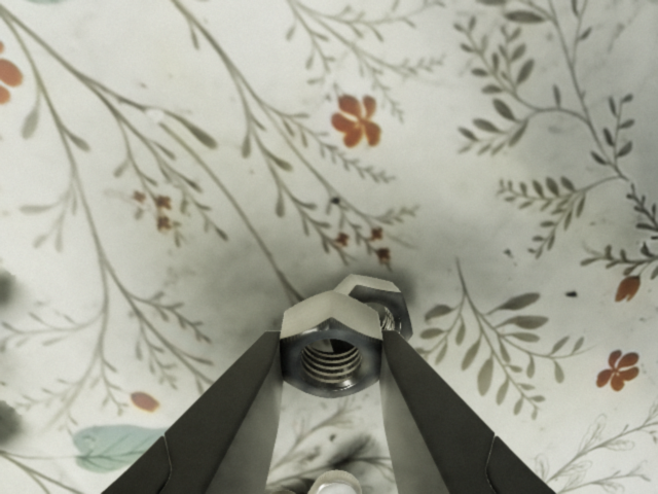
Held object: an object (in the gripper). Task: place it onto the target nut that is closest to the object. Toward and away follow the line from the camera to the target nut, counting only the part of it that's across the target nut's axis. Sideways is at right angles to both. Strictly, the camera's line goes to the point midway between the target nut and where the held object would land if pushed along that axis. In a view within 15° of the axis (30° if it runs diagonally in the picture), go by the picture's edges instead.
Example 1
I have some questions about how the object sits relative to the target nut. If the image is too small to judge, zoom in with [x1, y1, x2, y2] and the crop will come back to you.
[230, 160, 520, 450]
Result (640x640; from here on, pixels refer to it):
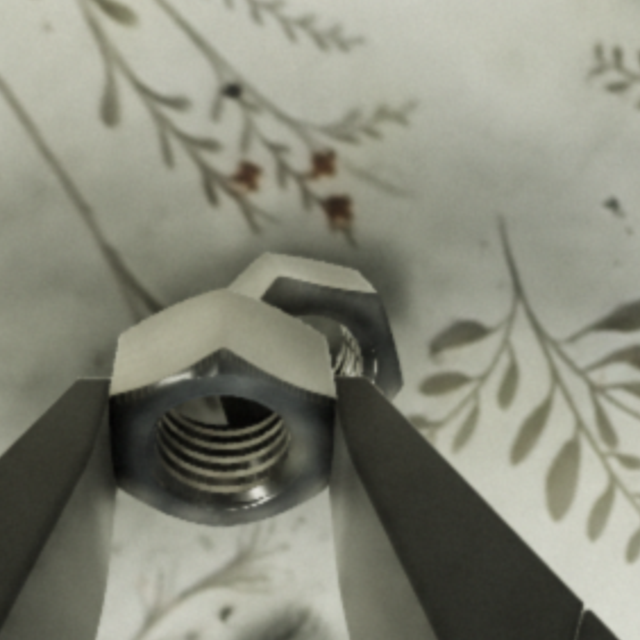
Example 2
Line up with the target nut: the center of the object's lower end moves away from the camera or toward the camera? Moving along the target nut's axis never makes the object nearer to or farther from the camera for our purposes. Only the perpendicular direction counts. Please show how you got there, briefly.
Leading end at [222, 373], target nut at [309, 374]
Gap along the axis ≈ 4.2 mm
Pushed straight on, it lands at [217, 357]
Its miss has a component of 52.2 px toward the camera
Scale that way ≈ 7.42 px/mm
Offset = 52.2 / 7.42 = 7.0 mm
Answer: Away
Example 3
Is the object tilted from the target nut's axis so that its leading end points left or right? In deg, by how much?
Right, 13 degrees
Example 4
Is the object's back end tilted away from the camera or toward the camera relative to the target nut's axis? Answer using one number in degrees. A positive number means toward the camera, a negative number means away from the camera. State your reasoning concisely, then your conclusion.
Leading end at [222, 373]
10 mm back along its center line: [222, 439]
If it were straight, that would be at [235, 415]
The difference has a component of 18.6 px away from the camera
At about 8.6 px/mm, that's 18.6 / 8.6 = 2.2 mm
Its back end leans asin(2.2 / 10) = 13° that way, so its leading end points toward the camera
Answer: -13
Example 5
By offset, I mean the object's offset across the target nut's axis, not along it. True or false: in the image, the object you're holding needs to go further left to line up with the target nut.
False
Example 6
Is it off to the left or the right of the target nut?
left
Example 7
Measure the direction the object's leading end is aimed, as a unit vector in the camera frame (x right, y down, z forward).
[0.01, -0.49, 0.87]
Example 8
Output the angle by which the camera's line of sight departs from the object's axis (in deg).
43 degrees
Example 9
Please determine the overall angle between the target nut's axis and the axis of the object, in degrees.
18 degrees
